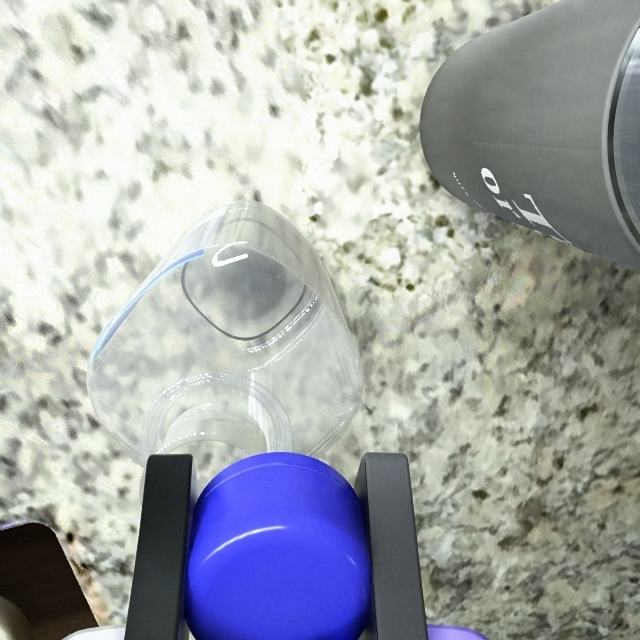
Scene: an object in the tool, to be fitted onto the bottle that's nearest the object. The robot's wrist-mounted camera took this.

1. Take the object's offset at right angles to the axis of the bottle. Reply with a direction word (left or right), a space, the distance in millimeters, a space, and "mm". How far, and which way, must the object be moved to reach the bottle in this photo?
left 12.8 mm
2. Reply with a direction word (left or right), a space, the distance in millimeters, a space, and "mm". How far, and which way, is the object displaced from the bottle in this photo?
right 12.8 mm
